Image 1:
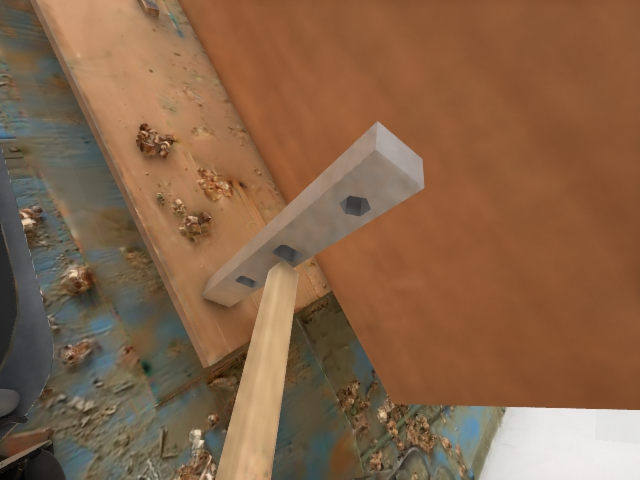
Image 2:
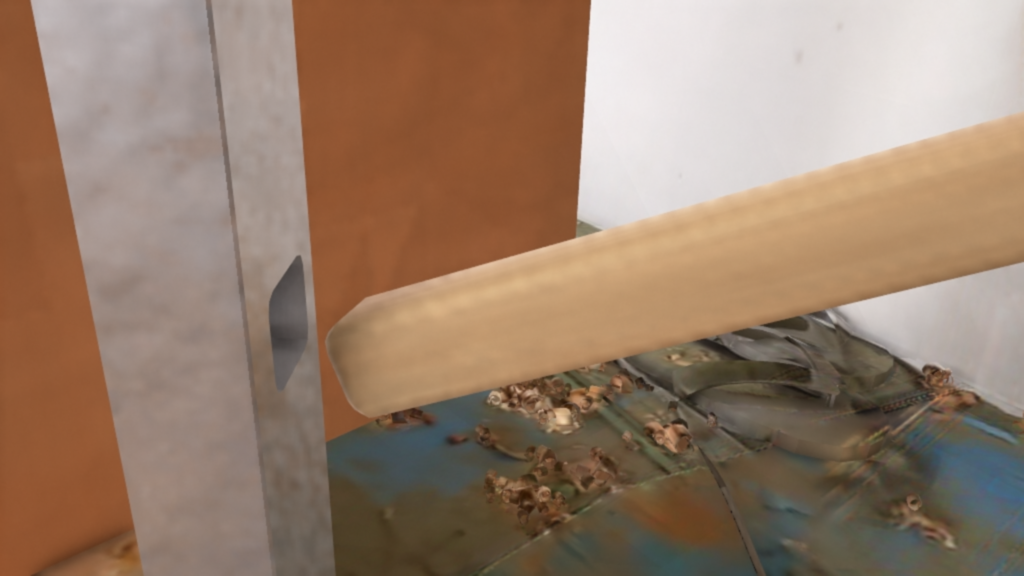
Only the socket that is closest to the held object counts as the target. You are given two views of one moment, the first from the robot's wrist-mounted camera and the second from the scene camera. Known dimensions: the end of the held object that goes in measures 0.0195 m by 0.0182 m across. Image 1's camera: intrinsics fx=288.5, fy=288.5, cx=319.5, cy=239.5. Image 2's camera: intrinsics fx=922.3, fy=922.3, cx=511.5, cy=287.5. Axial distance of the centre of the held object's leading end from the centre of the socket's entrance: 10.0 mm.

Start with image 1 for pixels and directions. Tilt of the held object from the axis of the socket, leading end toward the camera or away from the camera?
Away
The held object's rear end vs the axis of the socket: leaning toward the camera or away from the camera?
Toward
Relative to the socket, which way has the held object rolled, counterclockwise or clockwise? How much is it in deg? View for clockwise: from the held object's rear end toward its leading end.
Clockwise, 8.1 deg
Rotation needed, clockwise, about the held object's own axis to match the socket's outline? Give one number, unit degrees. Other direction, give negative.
-8.1
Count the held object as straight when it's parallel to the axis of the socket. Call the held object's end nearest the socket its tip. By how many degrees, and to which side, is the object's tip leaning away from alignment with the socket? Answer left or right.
2.2 degrees, left
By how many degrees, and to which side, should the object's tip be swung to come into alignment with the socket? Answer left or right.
2.2 degrees, right
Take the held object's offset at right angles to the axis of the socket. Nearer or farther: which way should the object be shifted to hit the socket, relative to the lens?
Nearer
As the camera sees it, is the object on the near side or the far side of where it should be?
the far side
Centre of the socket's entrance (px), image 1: [287, 253]
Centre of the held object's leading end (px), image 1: [283, 270]
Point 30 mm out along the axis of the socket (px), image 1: [278, 288]
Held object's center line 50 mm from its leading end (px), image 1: [274, 318]
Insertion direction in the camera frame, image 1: [0.15, -0.81, 0.56]
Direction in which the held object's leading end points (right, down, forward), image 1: [0.01, -0.53, 0.85]
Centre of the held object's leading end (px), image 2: [356, 359]
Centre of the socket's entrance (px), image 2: [289, 322]
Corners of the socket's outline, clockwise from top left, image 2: [301, 248], [309, 341], [277, 401], [266, 299]
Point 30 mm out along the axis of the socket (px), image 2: [463, 331]
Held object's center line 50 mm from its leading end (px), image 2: [618, 290]
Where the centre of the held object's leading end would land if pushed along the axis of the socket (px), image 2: [301, 356]
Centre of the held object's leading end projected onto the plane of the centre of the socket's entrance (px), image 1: [286, 260]
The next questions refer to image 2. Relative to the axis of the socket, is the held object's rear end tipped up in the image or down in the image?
Up
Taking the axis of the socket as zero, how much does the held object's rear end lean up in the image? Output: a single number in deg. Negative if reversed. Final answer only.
16.1
